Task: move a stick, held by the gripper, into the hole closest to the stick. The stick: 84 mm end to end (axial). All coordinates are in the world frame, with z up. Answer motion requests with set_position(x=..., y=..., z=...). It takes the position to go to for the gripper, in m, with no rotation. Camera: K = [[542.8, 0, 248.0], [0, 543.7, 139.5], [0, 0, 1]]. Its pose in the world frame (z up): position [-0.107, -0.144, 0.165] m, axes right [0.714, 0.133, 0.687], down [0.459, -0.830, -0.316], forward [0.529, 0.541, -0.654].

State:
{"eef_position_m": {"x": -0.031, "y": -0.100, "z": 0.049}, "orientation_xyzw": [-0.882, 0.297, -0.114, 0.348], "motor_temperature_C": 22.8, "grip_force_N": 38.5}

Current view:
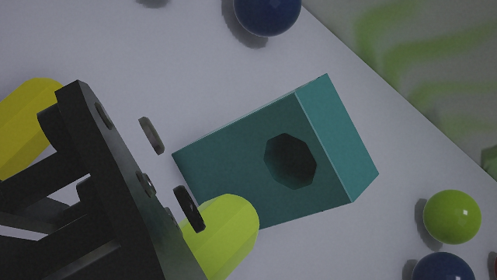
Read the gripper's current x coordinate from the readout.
-0.031
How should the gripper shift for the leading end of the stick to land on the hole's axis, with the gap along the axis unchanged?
set_position(x=-0.035, y=-0.097, z=0.054)
